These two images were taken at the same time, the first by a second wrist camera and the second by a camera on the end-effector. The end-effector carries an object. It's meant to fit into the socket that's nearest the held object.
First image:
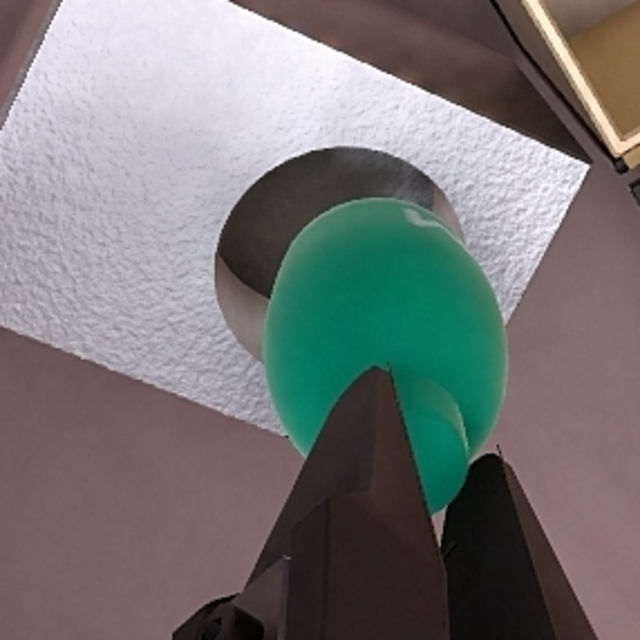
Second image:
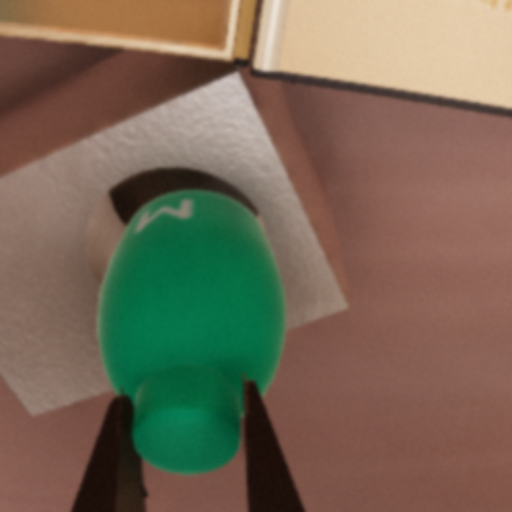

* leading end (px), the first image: x=375, y=283
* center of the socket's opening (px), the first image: x=341, y=268
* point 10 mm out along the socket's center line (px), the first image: x=351, y=299
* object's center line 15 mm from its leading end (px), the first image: x=384, y=343
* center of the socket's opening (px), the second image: x=176, y=251
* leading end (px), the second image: x=195, y=247
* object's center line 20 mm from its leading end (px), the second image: x=191, y=330
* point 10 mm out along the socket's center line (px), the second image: x=171, y=284
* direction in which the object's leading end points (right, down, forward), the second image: [-0.01, -0.53, 0.85]
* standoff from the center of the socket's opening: 2.3 mm
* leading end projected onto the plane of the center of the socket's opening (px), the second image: x=196, y=239
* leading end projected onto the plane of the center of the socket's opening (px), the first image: x=372, y=276

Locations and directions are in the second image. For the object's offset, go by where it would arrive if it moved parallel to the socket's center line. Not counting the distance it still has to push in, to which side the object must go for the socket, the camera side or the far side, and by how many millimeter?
To the far side, 2.6 mm.

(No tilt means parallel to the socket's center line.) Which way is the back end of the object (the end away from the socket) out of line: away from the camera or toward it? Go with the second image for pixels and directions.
Away from the camera

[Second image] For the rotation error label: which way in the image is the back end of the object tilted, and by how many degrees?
Right, 2.0°

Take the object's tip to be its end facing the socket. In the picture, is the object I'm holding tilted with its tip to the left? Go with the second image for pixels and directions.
Yes

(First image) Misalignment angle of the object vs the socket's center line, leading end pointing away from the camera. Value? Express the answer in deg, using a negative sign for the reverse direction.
-3.2

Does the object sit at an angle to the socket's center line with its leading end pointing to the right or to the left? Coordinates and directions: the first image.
right

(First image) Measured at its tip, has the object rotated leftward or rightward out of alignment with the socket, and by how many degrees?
Rightward, 4.6°
